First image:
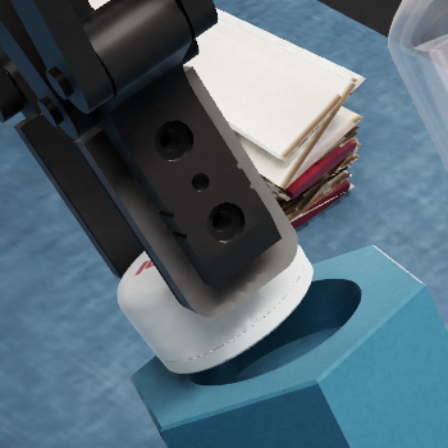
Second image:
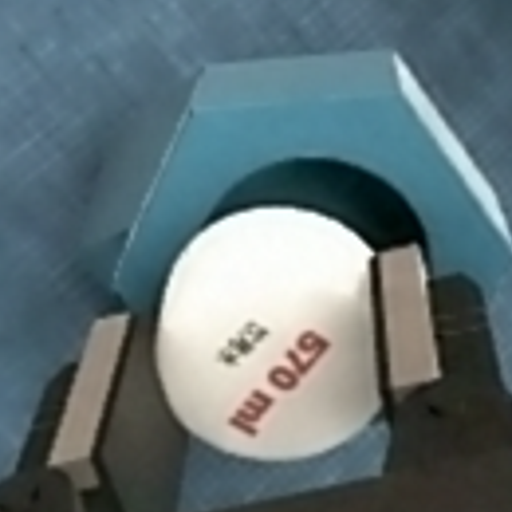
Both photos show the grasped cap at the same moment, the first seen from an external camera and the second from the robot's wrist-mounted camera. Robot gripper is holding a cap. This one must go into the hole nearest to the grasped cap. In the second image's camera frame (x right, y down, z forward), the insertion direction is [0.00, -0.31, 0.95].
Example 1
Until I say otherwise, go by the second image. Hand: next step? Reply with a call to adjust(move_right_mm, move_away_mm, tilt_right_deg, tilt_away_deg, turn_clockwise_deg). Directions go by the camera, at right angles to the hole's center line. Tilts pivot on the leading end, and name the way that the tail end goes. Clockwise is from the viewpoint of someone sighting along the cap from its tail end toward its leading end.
adjust(4.8, -4.4, 0, -8, 0)
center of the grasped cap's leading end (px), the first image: (239, 318)
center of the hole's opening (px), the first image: (272, 330)
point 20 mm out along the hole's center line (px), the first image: (224, 234)
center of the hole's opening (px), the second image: (312, 271)
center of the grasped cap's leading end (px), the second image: (278, 305)
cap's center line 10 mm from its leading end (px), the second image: (275, 342)
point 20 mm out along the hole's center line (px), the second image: (312, 325)
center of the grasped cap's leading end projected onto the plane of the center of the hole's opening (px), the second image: (279, 297)
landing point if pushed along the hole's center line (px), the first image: (247, 332)
